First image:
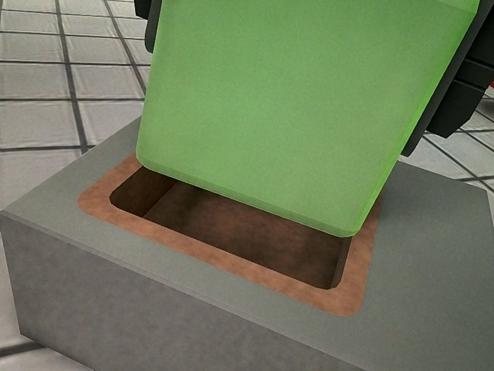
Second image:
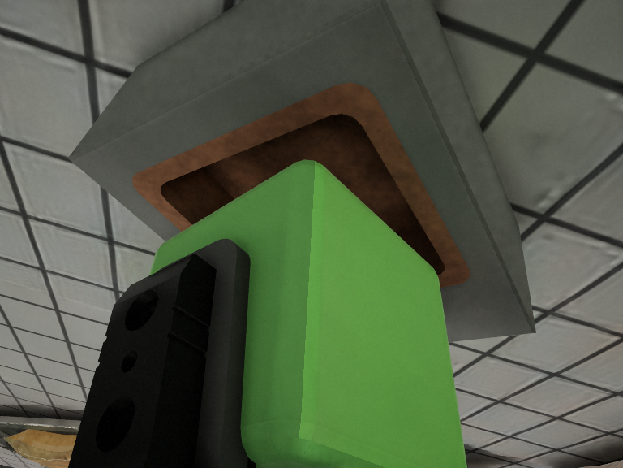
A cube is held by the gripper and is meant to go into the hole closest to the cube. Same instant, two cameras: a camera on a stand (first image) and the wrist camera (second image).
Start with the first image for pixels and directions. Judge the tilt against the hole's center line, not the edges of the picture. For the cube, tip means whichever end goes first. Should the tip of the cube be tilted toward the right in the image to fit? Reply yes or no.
yes

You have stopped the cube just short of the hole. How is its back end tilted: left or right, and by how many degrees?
Right, 6°

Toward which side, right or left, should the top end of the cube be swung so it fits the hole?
left

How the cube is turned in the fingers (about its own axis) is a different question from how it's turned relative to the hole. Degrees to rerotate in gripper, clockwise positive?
+8°

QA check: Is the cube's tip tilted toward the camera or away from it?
The tip is tilted 4° toward the camera.

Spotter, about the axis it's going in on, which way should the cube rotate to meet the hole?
Clockwise
